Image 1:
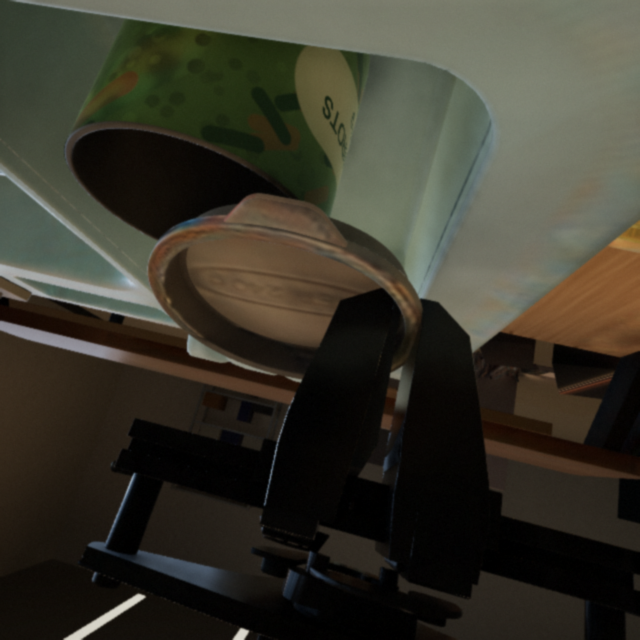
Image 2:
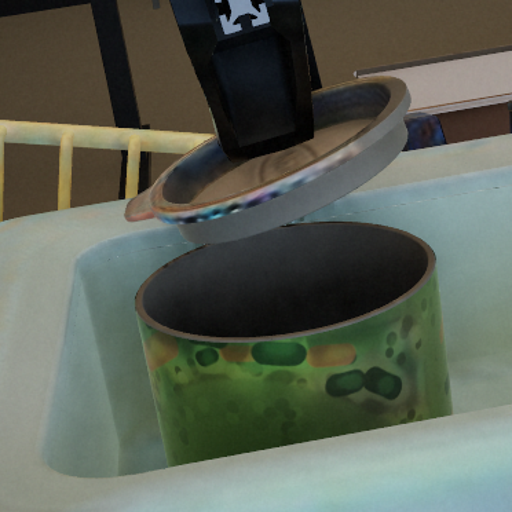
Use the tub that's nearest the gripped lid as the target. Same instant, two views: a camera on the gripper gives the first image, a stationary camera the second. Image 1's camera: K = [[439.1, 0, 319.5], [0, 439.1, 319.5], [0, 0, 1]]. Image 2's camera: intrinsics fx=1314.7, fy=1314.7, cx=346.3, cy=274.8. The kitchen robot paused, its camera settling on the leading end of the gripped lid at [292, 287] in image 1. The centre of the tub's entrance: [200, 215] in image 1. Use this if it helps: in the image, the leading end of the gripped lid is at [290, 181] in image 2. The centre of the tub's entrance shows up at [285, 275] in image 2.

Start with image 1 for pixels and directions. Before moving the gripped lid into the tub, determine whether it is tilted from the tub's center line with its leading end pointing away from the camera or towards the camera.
away

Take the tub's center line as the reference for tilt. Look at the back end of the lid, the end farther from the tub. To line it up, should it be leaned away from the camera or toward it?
Away

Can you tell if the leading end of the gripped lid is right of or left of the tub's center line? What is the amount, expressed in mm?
26.6 mm right

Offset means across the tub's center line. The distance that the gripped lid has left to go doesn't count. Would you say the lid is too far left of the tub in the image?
No

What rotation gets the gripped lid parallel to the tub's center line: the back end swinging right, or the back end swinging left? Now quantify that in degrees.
3 degrees right

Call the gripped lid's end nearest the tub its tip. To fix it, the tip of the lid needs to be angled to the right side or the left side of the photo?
It needs to be angled to the left side.
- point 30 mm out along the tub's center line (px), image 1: [159, 328]
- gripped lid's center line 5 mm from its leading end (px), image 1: [287, 303]
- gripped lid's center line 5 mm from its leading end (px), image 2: [281, 161]
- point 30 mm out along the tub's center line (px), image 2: [262, 135]
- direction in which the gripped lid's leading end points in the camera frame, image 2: [0.39, 0.85, 0.35]
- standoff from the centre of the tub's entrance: 11.4 mm
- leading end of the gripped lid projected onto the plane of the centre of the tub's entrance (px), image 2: [298, 229]
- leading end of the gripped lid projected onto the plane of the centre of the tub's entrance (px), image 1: [304, 246]

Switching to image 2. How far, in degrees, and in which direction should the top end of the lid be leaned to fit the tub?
15° to the right

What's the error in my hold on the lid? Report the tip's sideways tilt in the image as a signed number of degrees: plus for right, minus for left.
15°

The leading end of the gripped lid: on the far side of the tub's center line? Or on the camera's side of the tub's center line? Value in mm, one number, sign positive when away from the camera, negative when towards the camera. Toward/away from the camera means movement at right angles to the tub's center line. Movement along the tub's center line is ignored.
26.5

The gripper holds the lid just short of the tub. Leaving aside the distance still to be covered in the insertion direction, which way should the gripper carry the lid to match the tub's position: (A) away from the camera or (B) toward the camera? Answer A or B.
B
